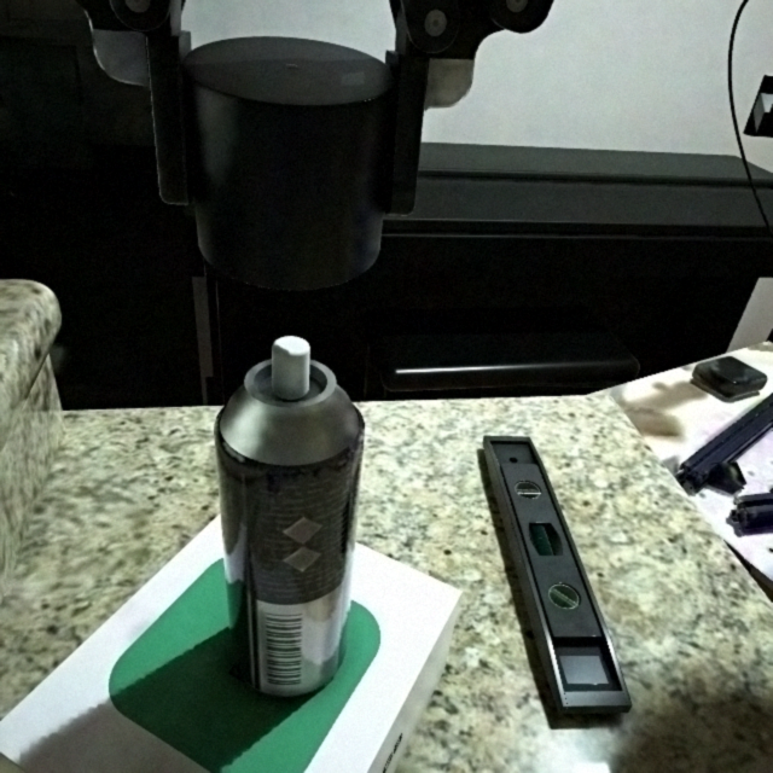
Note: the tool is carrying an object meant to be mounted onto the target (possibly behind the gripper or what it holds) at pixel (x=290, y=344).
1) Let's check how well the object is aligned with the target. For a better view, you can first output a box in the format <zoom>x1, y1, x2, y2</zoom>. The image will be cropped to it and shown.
<zoom>110, 50, 450, 390</zoom>
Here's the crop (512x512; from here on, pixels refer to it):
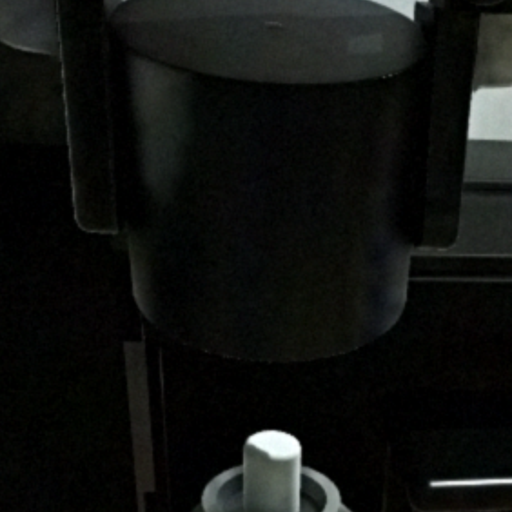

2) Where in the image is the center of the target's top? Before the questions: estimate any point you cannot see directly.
(272, 442)

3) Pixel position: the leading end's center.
(272, 286)

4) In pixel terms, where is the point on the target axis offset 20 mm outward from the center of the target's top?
(272, 356)

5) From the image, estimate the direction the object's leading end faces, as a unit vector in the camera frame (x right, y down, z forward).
[-0.10, 0.74, 0.67]

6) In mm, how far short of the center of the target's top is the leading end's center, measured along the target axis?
34.5 mm

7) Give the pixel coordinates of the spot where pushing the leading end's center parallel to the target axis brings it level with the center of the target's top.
(271, 441)

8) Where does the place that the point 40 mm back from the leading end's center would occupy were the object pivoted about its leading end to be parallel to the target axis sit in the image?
(272, 60)

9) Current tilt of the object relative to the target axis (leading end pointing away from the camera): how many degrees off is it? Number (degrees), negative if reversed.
8

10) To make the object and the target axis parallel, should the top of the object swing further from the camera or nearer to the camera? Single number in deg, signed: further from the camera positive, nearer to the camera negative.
8

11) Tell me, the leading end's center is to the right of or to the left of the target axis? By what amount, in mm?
0.0 mm
